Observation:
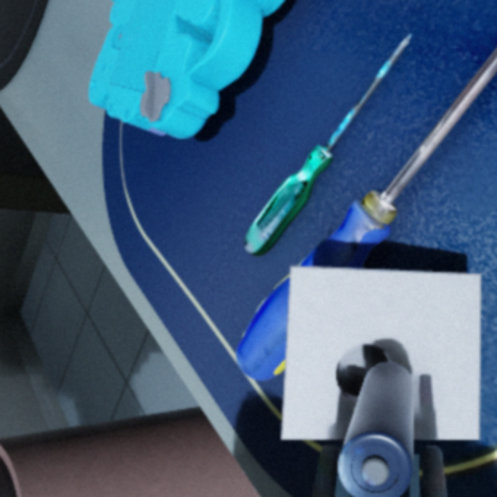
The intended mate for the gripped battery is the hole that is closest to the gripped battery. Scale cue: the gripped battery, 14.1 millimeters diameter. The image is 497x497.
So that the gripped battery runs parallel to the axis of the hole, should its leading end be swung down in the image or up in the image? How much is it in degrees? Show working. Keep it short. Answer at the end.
Leading end at [388, 385]
50 mm back along its center line: [374, 471]
If it were straight, that would be at [427, 428]
The difference has a component of 44.3 px down in the image
At about 5.64 px/mm, that's 44.3 / 5.64 = 7.9 mm
Its tail end leans asin(7.9 / 50) = 9° that way, so its leading end points up in the image
=> 9 degrees down

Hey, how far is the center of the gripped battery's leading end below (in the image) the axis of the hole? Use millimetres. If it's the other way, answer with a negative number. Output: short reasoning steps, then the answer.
Leading end at [388, 385], hole at [365, 373]
Gap along the axis ≈ 6.4 mm
Pushed straight in, it lands at [385, 382]
Its miss has a component of 9.0 px down in the image
Scale that way ≈ 3.47 px/mm
Offset = 9.0 / 3.47 = 2.6 mm
=> +2.6

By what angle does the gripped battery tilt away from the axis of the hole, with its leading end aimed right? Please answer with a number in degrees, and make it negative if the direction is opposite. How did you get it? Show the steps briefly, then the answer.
Leading end at [388, 385]
50 mm back along its center line: [374, 471]
If it were straight, that would be at [427, 428]
The difference has a component of 52.4 px left
At about 5.37 px/mm, that's 52.4 / 5.37 = 9.8 mm
Its tail end leans asin(9.8 / 50) = 11° that way, so its leading end points right
=> +11
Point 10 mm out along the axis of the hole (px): [369, 378]
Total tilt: 15 degrees
